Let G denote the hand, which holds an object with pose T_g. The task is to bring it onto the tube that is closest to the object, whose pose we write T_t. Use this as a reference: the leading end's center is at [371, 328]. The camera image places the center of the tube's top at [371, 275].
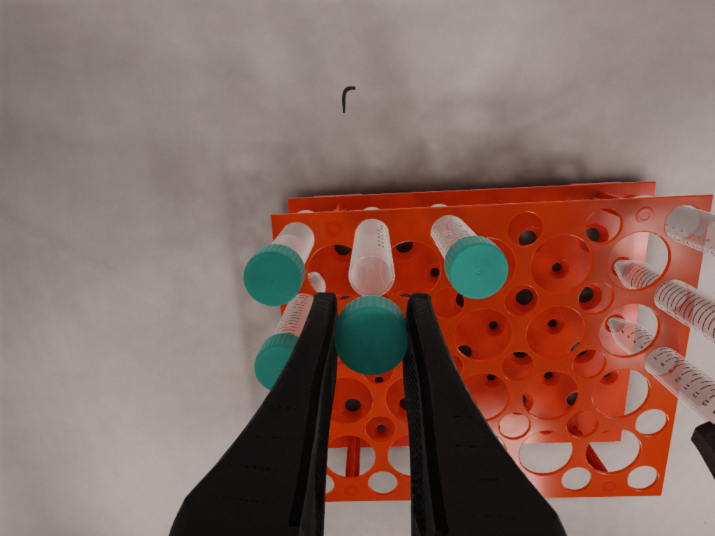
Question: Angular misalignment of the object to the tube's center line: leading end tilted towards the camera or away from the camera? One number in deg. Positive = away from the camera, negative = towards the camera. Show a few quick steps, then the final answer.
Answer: If it were straight, the object would be seen about 25° from end-on
It's seen about 21° from end-on
Its tail end leans 25 - 21 = 4° towards the camera, so its leading end points away from the camera
Answer: 4
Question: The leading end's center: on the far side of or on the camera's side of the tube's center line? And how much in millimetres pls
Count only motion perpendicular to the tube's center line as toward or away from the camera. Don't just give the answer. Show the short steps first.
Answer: Leading end at [371, 328], tube at [371, 275]
Gap along the axis ≈ 29.2 mm
Pushed straight on, it lands at [371, 294]
Its miss has a component of 18.8 px away from the camera
Scale that way ≈ 2.62 px/mm
Offset = 18.8 / 2.62 = 7.2 mm
Answer: far side, 7.2 mm
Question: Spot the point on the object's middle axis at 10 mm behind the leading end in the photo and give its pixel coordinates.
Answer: [371, 341]
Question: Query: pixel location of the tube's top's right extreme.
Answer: [395, 276]
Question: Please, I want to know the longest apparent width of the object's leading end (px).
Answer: 71 px
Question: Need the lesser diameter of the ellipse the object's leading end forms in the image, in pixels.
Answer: 66 px
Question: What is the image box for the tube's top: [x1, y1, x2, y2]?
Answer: [348, 253, 395, 297]
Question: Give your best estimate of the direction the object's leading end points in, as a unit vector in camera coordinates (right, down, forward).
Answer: [0.04, -0.24, 0.97]
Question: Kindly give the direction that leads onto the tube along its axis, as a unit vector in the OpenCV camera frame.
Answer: [0.03, -0.30, 0.95]
